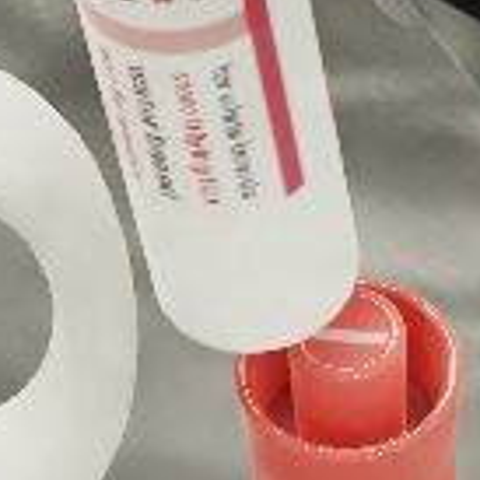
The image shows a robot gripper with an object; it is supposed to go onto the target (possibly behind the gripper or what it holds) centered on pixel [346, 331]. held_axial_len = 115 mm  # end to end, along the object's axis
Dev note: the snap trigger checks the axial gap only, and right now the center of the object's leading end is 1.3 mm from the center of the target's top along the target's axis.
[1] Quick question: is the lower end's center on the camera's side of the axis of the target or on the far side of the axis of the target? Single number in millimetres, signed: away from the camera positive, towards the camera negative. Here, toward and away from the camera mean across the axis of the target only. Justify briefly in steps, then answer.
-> Lower end at (257, 271), target at (346, 331)
Gap along the axis ≈ 1.3 mm
Pushed straight on, it lands at (258, 280)
Its miss has a component of 56.4 px away from the camera
Scale that way ≈ 9.85 px/mm
Offset = 56.4 / 9.85 = 5.7 mm
=> +5.7
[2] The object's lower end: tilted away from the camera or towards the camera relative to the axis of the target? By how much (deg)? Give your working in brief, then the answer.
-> If it were straight, the object would be seen about 37° from end-on
It's seen about 36° from end-on
Its rear end leans 37 - 36 = 1° towards the camera, so its lower end points away from the camera
=> away, 1 deg
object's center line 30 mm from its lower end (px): (204, 45)
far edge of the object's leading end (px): (252, 188)
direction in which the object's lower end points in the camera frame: [0.12, 0.57, 0.81]
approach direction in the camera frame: [0.03, 0.60, 0.80]
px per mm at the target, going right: 12.3
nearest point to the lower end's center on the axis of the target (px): (346, 322)
